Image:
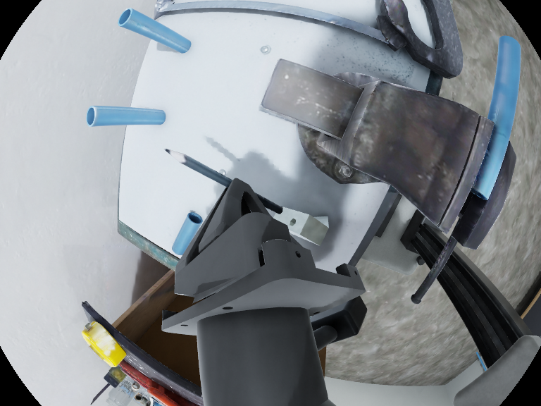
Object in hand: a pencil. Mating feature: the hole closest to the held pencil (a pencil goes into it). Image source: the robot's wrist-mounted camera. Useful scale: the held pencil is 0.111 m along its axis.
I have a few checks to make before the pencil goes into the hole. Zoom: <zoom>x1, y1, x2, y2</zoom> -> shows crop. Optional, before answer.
<zoom>240, 180, 340, 280</zoom>
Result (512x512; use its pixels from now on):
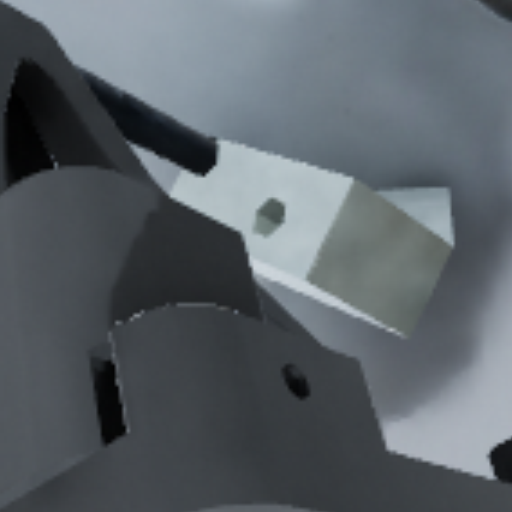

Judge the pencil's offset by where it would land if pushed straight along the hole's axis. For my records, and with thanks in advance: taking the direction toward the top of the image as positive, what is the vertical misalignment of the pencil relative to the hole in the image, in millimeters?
+3.0 mm

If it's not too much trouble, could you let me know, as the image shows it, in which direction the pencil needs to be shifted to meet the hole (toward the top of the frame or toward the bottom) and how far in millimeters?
Toward the bottom of the frame, 3.0 mm

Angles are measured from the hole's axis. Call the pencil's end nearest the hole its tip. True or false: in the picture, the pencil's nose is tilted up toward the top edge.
True

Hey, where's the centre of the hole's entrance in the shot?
(269, 216)

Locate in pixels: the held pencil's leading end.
(205, 158)

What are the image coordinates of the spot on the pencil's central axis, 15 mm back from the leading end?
(143, 125)

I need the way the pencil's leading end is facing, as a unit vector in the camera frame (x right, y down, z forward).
[0.71, 0.38, 0.59]

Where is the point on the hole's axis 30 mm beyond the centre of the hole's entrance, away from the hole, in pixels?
(155, 148)

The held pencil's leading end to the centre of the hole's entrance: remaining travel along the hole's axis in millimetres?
20.9 mm

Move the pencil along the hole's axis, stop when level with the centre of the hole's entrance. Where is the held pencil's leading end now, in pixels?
(281, 205)

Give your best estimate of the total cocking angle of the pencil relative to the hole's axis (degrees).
4
